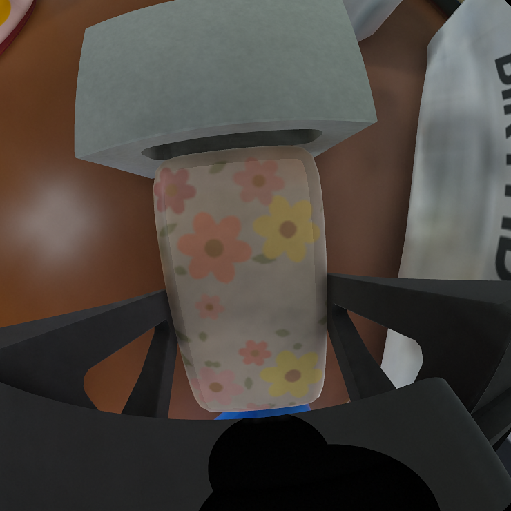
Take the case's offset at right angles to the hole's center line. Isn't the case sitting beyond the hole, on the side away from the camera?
Yes

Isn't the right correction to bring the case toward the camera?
Yes

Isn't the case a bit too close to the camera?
No
